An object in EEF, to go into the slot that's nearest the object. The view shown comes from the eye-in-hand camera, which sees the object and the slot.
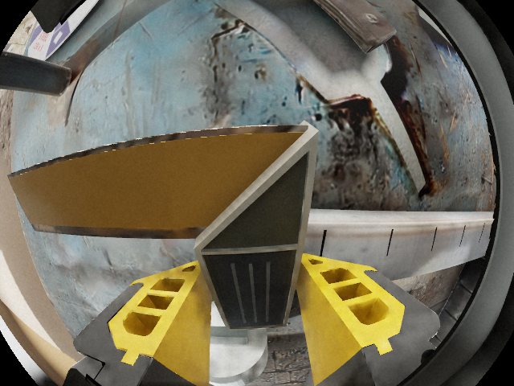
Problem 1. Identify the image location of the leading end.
(256, 320)
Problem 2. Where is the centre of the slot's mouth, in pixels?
(220, 335)
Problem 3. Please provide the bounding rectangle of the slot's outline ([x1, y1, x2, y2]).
[192, 324, 247, 345]
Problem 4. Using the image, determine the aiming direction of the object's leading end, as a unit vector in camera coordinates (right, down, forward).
[0.03, 0.85, 0.53]
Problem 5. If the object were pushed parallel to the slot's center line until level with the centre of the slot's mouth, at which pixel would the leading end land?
(257, 333)
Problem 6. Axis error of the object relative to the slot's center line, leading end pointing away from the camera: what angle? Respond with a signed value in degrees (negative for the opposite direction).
8.1
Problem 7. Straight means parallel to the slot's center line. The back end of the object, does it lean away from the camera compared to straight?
No
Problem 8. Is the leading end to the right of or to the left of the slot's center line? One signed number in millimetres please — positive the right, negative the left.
28.6
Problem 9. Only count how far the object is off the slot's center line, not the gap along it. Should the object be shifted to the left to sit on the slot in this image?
Yes
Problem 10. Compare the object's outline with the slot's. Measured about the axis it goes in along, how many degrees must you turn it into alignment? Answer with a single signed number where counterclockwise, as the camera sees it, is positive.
-2.5 degrees
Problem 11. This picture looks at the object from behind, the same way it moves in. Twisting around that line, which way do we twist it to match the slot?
Clockwise.
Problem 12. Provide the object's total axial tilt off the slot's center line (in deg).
8.1
